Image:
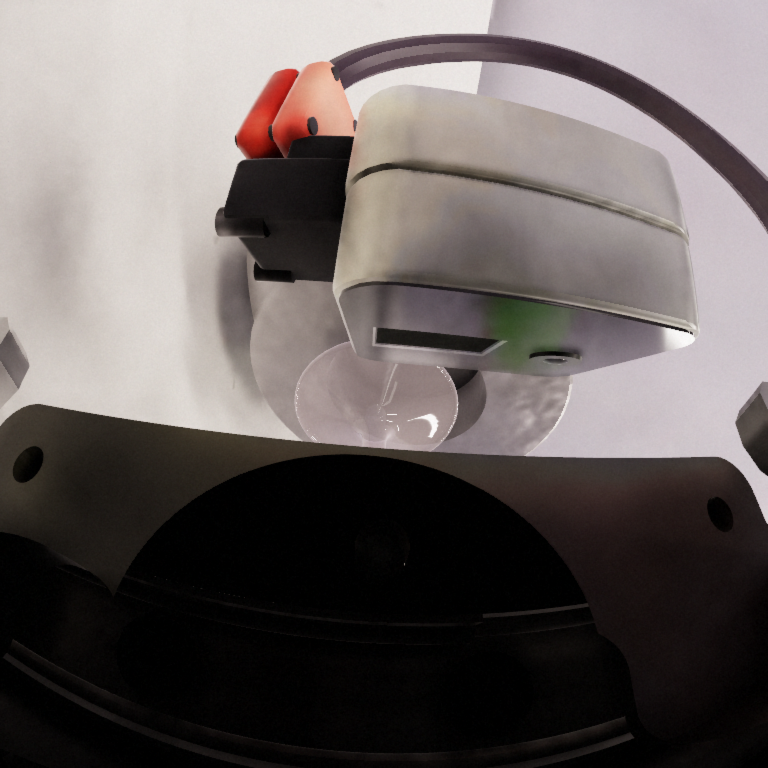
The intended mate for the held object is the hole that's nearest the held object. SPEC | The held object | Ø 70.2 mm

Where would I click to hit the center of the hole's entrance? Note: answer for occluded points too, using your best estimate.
(405, 395)

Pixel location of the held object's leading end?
(376, 407)

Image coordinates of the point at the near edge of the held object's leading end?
(387, 337)

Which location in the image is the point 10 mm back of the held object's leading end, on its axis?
(375, 423)

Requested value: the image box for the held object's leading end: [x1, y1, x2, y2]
[295, 337, 457, 460]

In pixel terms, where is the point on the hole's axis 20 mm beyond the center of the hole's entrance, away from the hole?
(398, 431)

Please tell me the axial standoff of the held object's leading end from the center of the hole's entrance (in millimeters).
8.8

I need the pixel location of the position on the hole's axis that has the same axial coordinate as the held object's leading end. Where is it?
(402, 410)

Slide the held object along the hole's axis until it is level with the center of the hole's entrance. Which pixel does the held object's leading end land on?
(379, 392)

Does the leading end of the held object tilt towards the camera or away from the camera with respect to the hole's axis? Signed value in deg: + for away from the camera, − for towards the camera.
9

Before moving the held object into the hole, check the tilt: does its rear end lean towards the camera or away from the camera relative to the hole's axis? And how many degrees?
9° towards

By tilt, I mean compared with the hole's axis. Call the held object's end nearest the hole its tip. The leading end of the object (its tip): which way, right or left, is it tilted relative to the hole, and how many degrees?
Left, 7°

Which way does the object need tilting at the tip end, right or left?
Right

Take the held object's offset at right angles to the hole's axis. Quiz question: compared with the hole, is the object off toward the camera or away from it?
Away from it

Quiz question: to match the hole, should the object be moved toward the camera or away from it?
Toward it
